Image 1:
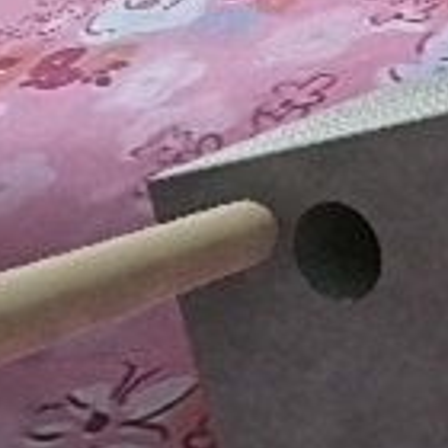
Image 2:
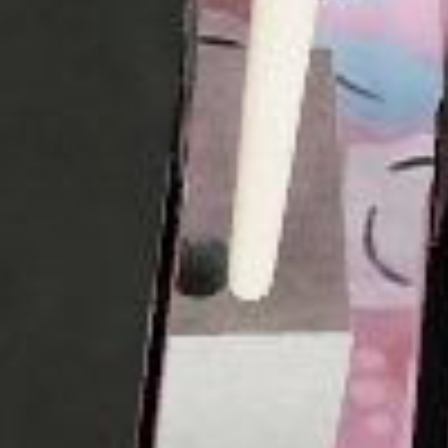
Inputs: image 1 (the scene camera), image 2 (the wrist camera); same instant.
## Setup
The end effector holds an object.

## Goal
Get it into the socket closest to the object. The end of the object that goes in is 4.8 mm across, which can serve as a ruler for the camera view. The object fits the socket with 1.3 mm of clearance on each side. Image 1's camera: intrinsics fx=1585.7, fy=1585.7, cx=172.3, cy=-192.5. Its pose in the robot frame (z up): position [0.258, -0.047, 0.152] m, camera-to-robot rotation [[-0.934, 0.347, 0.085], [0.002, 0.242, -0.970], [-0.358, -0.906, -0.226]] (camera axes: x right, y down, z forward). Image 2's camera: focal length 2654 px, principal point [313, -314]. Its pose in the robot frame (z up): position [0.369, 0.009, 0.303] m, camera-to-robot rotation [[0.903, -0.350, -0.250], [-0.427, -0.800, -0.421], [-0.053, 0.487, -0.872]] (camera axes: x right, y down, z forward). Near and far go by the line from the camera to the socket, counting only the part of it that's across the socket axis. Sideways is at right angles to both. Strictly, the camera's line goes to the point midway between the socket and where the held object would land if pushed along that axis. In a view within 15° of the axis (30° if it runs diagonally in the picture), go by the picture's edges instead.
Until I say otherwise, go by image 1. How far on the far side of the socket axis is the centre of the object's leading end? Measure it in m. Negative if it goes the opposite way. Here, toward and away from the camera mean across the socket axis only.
+0.004
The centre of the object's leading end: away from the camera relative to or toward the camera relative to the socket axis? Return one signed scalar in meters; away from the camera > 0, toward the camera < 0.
+0.004
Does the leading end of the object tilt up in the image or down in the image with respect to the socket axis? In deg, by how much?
down, 3.5 deg
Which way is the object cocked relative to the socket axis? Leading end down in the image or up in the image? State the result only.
down
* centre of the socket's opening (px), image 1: [336, 251]
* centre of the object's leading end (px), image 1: [257, 228]
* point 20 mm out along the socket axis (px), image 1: [181, 336]
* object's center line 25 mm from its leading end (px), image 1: [35, 306]
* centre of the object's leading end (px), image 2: [249, 283]
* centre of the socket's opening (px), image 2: [198, 265]
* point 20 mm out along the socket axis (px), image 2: [205, 170]
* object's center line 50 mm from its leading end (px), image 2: [278, 54]
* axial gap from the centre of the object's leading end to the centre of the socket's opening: 0.002 m
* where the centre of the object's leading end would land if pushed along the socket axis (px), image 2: [248, 290]
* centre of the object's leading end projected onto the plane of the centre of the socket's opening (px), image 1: [268, 223]
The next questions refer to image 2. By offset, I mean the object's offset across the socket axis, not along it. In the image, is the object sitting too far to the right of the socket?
Yes
